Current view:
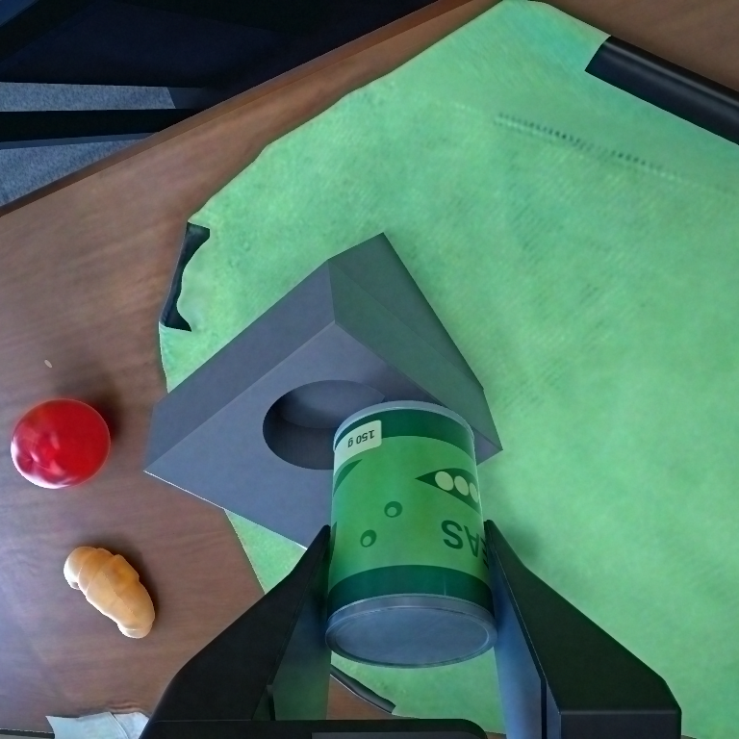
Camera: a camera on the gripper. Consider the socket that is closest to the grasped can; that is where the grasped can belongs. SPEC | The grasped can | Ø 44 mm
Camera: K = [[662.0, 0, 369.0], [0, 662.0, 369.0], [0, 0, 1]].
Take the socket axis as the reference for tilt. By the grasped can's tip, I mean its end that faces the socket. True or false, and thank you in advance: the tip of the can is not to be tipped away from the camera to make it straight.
False
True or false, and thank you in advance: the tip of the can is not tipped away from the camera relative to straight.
True
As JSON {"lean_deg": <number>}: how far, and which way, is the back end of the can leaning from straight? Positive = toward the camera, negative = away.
{"lean_deg": -4.5}
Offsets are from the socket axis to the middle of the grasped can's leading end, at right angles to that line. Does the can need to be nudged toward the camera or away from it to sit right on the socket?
Away from it
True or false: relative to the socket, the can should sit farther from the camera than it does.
True
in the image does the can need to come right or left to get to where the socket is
left
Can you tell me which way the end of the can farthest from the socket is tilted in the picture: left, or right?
Left
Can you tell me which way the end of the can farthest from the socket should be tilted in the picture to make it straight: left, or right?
Right
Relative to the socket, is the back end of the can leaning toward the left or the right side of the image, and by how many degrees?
Toward the left side, 7.1 degrees
